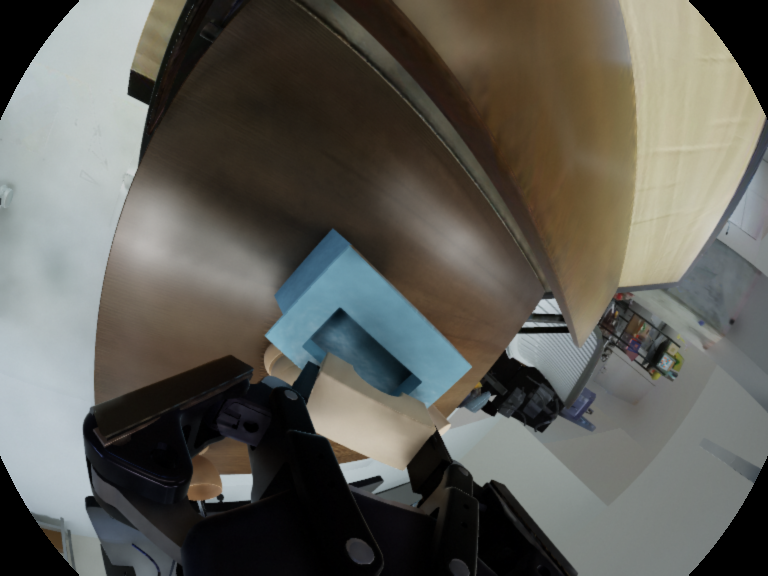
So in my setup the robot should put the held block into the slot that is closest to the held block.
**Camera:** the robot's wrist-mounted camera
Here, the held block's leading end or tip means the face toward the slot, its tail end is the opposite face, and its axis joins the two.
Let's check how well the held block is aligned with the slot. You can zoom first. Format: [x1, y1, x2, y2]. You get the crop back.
[250, 250, 490, 490]
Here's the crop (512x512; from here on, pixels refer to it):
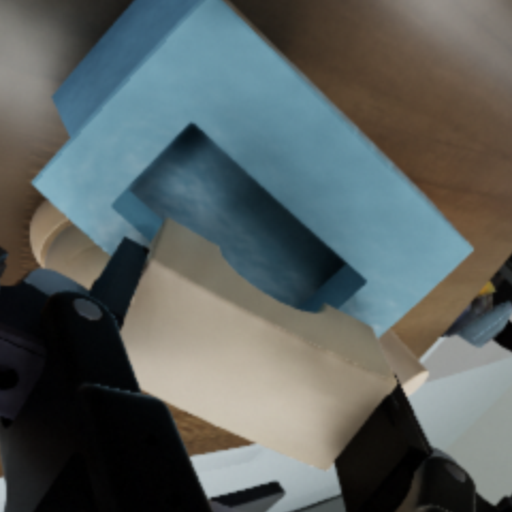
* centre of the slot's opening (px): (241, 247)
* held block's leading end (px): (243, 319)
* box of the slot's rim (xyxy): [109, 120, 368, 353]
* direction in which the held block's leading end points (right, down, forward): [-0.07, -0.07, 0.99]
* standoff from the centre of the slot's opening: 3.4 mm
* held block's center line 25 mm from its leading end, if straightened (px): (245, 375)
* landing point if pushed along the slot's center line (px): (243, 313)
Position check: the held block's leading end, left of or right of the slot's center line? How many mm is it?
right, 0.2 mm
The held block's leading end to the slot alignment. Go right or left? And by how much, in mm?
left, 0.2 mm
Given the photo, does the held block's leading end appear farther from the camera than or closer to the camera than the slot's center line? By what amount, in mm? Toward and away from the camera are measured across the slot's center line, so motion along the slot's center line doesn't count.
farther, 19.2 mm
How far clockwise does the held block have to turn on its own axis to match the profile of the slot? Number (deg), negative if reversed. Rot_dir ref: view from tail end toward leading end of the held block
13
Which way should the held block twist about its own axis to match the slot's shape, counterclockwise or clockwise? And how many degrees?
clockwise, 13°
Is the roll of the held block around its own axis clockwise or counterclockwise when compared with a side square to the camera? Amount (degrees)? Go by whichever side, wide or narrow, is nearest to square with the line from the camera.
clockwise, 31°
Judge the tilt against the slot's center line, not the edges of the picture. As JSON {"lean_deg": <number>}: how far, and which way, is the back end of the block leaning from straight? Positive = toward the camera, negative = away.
{"lean_deg": 4}
